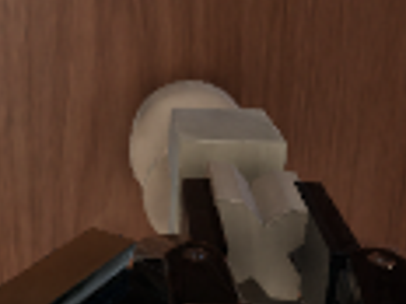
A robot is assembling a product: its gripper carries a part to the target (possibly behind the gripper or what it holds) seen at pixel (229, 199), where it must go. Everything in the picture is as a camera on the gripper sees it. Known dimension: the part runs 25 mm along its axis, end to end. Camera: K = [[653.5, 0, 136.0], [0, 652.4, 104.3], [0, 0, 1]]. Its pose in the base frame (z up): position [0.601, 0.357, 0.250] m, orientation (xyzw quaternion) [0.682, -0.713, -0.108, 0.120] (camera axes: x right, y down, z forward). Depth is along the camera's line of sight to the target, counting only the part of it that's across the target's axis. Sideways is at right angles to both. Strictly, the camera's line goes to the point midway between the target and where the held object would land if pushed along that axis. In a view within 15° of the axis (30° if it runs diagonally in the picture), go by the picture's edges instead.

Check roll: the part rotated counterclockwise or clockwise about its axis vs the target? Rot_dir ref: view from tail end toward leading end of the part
clockwise
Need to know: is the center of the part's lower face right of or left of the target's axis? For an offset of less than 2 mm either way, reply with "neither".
right
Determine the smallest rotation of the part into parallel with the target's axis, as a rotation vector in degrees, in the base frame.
[2, -3, 0]
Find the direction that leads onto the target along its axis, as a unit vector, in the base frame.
[0.00, 0.00, -1.00]
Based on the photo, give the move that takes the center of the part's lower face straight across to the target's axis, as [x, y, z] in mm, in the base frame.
[-0.1, 2.9, 0.0]
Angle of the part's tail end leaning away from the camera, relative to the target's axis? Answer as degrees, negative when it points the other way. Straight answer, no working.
-3
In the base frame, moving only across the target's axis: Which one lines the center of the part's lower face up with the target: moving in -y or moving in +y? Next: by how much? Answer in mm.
2.9 mm +y
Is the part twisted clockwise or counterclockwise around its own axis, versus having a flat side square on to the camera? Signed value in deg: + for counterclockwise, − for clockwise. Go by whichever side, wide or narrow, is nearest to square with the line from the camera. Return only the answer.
-28
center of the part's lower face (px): (242, 206)
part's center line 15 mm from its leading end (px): (251, 232)
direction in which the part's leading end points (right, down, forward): [0.02, -0.28, 0.96]
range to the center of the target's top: 18.5 cm
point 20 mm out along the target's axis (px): (242, 235)
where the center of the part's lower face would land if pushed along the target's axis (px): (239, 198)
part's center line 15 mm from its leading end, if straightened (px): (253, 234)
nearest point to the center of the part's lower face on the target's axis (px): (232, 207)
